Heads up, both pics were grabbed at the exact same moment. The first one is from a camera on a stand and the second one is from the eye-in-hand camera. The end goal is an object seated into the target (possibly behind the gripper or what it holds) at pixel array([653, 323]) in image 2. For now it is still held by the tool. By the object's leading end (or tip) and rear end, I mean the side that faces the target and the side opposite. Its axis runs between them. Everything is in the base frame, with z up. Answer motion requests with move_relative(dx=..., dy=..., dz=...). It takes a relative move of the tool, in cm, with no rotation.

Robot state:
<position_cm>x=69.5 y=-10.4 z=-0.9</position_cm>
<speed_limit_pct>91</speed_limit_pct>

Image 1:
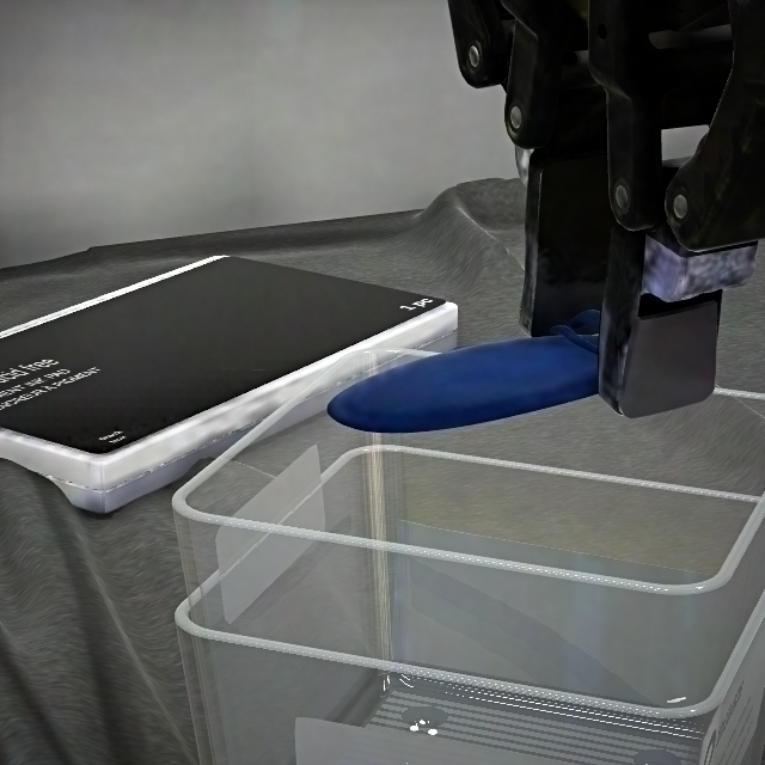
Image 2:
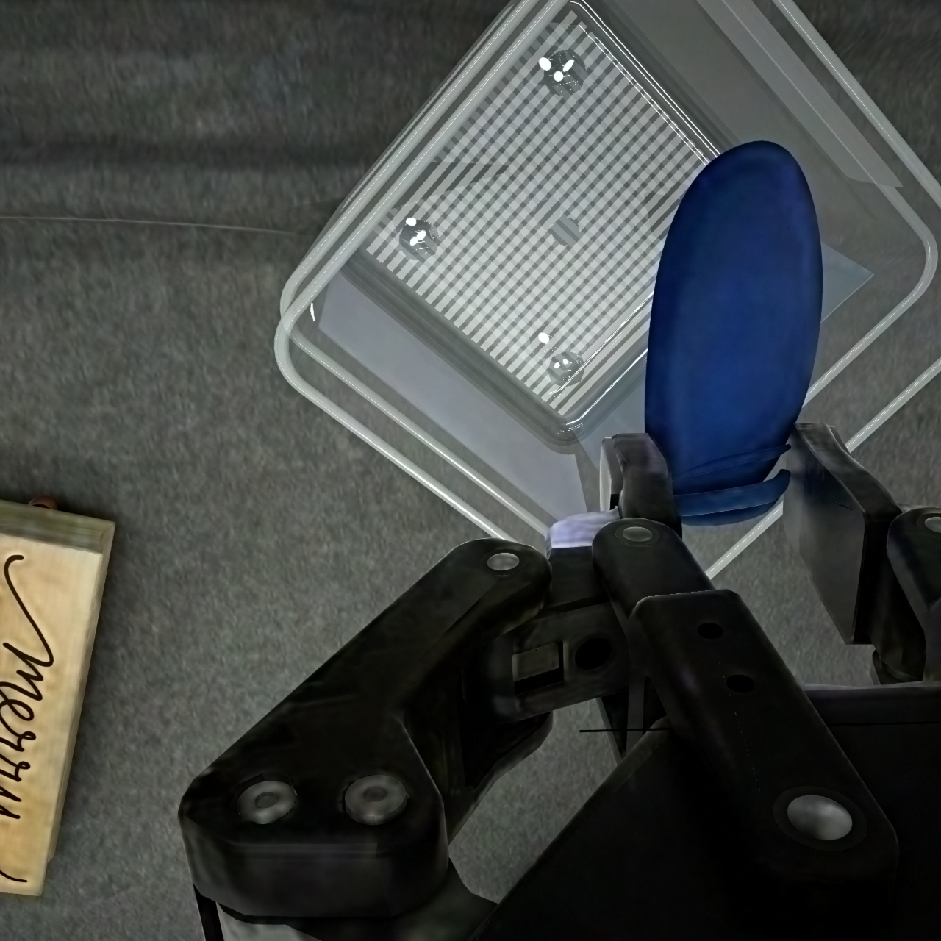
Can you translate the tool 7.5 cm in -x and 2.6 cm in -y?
move_relative(dx=-7.5, dy=-2.6, dz=0.0)

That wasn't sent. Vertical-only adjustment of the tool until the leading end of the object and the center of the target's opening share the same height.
move_relative(dx=0.0, dy=0.0, dz=-1.0)

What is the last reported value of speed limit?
91%
